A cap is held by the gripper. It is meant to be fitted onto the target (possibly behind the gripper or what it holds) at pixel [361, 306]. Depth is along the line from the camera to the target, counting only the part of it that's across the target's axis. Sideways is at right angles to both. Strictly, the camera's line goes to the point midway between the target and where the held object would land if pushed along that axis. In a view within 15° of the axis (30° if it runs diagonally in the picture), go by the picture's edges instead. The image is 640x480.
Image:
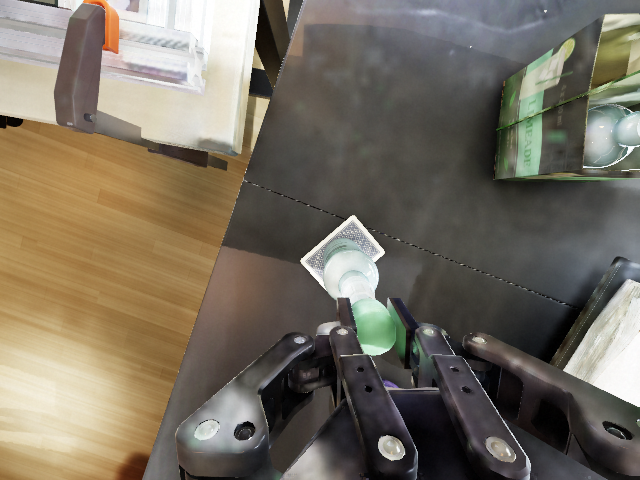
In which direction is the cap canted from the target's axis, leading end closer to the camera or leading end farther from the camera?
farther
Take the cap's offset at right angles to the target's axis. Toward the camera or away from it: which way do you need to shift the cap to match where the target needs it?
Toward
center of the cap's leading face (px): (367, 317)
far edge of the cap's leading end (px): (374, 335)
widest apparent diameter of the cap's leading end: 41 px
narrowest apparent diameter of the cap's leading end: 39 px
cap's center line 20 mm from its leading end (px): (373, 331)
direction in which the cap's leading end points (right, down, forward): [0.00, -0.10, 1.00]
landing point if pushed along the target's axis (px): (363, 308)
